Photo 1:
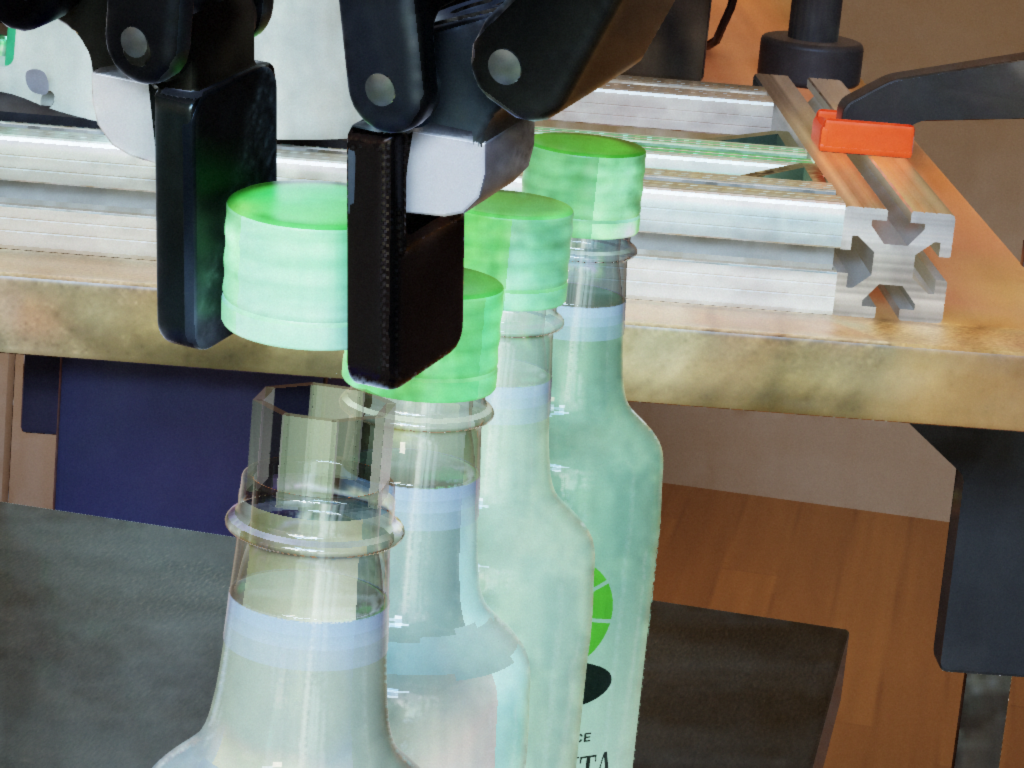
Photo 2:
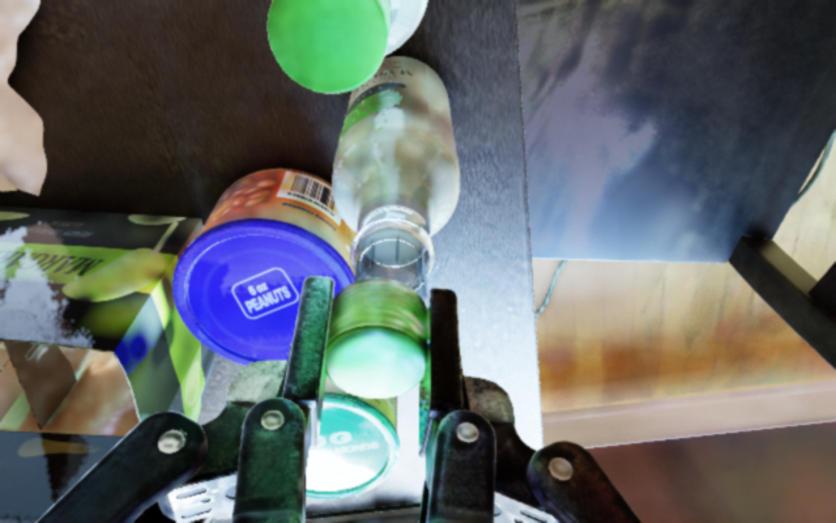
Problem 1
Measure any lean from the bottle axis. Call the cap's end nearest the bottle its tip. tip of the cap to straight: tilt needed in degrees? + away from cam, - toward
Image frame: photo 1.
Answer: -4°

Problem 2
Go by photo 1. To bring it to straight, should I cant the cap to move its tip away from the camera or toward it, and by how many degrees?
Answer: Tip toward the camera, 4°

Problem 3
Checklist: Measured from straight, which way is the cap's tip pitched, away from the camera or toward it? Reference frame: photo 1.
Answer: The tip is pitched 4° away from the camera.

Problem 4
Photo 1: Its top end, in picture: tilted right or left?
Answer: left

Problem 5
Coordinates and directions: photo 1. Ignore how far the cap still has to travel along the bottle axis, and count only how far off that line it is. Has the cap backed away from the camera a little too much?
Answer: Yes

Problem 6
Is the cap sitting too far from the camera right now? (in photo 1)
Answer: Yes

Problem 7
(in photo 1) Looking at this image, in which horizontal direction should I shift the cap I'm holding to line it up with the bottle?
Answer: To the right.

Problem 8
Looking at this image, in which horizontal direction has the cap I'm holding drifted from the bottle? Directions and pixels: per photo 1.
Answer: To the left.

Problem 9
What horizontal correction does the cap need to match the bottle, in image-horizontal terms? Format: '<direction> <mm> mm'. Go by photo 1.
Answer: right 3 mm
